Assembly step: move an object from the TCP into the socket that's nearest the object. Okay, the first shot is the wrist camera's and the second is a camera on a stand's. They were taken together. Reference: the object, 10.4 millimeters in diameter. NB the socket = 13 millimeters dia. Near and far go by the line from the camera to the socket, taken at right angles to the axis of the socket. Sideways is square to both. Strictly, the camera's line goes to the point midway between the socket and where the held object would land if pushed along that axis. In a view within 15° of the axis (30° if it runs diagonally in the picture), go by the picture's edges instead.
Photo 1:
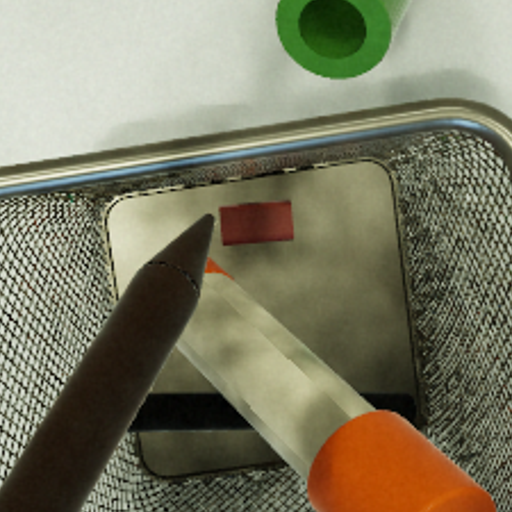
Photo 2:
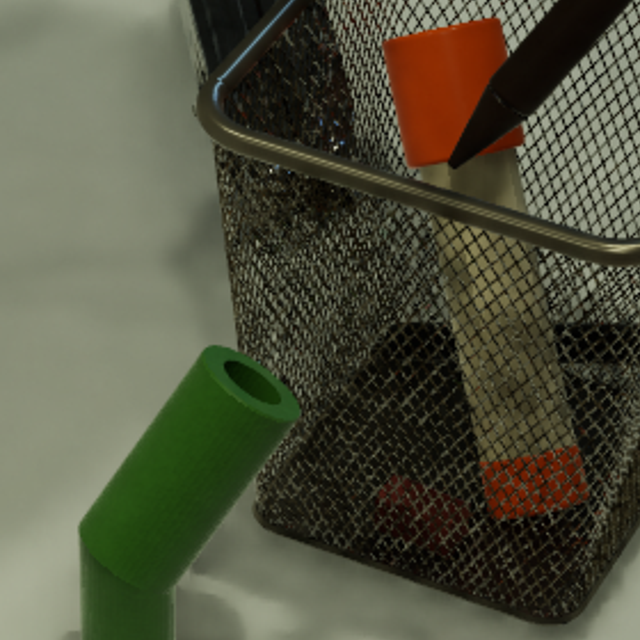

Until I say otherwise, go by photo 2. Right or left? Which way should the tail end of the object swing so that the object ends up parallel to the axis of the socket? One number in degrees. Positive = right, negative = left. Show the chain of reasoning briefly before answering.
Leading end at (451, 166)
30 mm back along its center line: (557, 44)
If it were straight, that would be at (545, 37)
The difference has a component of 13.6 px right
At about 5.51 px/mm, that's 13.6 / 5.51 = 2.5 mm
Its tail end leans asin(2.5 / 30) = 5° that way, so its leading end points left
Answer: -5

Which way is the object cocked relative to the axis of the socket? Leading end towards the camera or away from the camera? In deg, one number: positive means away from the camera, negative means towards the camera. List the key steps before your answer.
Leading end at (451, 166)
30 mm back along its center line: (557, 44)
If it were straight, that would be at (545, 37)
The difference has a component of 2.3 px away from the camera
At about 1.31 px/mm, that's 2.3 / 1.31 = 1.8 mm
Its tail end leans asin(1.8 / 30) = 3° that way, so its leading end points towards the camera
Answer: -3

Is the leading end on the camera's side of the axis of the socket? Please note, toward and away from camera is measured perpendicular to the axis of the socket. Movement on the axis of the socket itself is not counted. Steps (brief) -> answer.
Photo 2: leading end at (451, 166), socket at (252, 382)
Photo 1: leading end at (209, 217), socket at (332, 27)
Let g be the gap along the axis, d the offset away from photo 2's camera, and s the offset to the right in photo 2
s ≈ 6.2 mm
In photo 2 it looks 53.7 mm out along the axis: 0.94 g + 0.34 d = 53.7
In photo 1 it looks -2.3 mm across the axis (right is positive): 0.7 d - 0.71 s = -2.3
Solving: g = 56.0 mm, d = 3.0 mm
Answer: no
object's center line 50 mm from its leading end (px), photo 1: (64, 458)
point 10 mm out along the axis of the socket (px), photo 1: (317, 53)
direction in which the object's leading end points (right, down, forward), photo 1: [0.38, -0.63, 0.68]
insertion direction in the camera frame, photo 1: [0.34, -0.58, 0.75]
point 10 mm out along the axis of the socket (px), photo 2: (281, 341)
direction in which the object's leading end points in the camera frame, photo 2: [-0.62, 0.73, 0.31]
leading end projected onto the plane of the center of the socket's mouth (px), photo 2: (282, 397)
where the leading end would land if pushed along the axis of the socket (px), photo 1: (306, 48)
